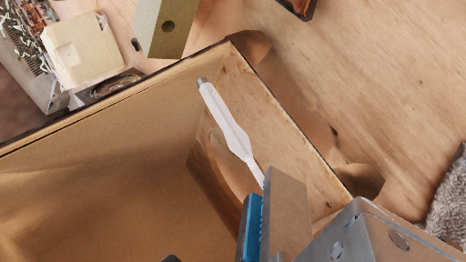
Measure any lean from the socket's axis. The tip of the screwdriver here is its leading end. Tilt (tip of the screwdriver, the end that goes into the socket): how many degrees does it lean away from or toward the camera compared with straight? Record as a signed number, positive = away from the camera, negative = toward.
4°

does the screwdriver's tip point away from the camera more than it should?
yes

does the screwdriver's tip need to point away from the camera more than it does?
no
